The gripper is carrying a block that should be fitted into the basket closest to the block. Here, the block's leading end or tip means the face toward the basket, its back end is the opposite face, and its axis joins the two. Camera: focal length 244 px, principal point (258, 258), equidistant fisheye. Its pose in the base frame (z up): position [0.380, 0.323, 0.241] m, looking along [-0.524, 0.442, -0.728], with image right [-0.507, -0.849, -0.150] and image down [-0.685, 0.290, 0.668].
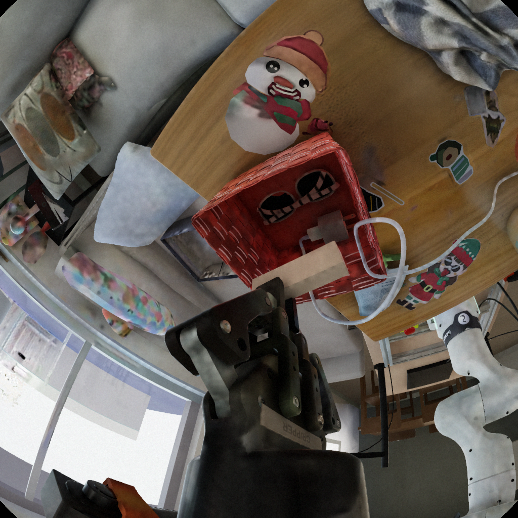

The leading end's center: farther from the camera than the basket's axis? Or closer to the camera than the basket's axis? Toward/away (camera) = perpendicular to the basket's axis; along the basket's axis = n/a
farther
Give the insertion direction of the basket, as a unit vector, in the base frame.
[0.00, 0.00, -1.00]
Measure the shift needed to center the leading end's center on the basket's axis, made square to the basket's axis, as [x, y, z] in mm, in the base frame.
[8.1, -4.0, 0.0]
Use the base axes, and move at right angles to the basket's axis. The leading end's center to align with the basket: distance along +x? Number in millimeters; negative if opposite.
8.1
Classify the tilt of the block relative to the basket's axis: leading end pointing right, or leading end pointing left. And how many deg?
9.1 degrees left
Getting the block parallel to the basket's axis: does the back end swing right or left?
left
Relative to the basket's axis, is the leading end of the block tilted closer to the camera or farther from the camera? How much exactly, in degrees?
1.2 degrees farther
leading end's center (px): (295, 266)
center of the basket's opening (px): (296, 245)
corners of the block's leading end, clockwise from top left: (251, 279), (334, 239), (341, 252), (261, 289)
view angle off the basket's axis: 38.8 degrees
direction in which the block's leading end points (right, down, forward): [-0.01, -0.65, 0.76]
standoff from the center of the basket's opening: 16.2 mm
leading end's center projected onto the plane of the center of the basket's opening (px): (296, 253)
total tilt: 9.2 degrees
